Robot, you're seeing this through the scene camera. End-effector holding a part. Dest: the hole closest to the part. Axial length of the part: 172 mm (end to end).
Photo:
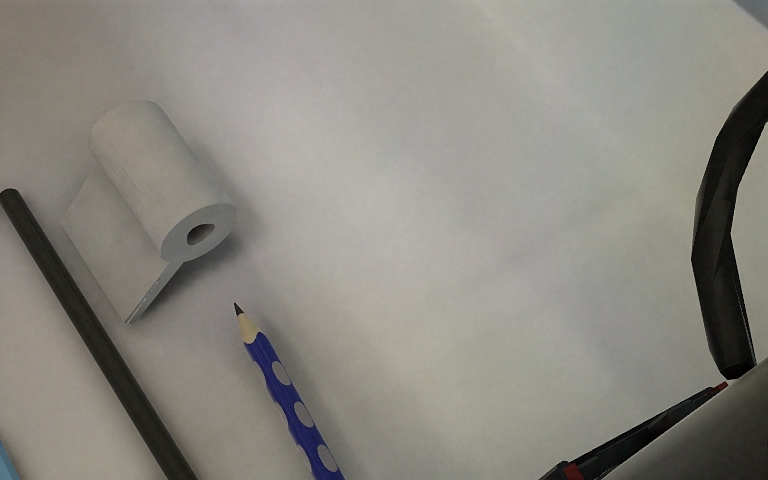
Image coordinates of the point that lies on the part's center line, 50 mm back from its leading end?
(311,447)
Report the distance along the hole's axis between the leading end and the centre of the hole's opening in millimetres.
21 mm
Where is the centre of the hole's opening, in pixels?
(199,233)
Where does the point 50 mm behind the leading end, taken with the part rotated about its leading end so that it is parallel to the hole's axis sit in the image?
(330,439)
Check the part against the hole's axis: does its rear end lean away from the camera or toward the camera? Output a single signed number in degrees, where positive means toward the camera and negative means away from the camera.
5
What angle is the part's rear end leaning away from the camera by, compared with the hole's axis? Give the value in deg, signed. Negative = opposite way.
-5
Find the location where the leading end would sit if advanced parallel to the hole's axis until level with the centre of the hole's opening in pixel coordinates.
(197,250)
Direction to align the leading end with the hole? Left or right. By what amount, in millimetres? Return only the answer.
Right, 3 mm
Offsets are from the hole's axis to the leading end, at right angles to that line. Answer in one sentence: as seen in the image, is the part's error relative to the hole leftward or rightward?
Its error is leftward.
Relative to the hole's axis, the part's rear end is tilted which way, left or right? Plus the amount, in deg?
Left, 6 deg
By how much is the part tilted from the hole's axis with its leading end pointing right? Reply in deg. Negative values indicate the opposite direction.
6
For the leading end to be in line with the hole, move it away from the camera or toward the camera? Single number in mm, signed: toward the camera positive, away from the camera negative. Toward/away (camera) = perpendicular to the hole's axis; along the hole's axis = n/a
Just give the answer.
8
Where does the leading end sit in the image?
(234,302)
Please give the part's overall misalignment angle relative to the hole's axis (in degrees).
8 deg
